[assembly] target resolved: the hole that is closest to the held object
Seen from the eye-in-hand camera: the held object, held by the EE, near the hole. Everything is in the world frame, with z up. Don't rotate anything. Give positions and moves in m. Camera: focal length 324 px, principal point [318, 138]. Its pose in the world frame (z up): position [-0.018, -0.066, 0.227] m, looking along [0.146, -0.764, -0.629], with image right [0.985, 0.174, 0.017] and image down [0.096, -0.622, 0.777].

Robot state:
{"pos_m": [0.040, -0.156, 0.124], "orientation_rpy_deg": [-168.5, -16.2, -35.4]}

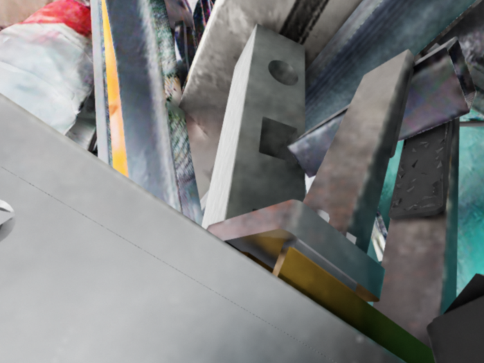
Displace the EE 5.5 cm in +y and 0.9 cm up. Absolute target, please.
[0.040, -0.101, 0.133]
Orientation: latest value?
[-168.5, -16.2, -35.4]
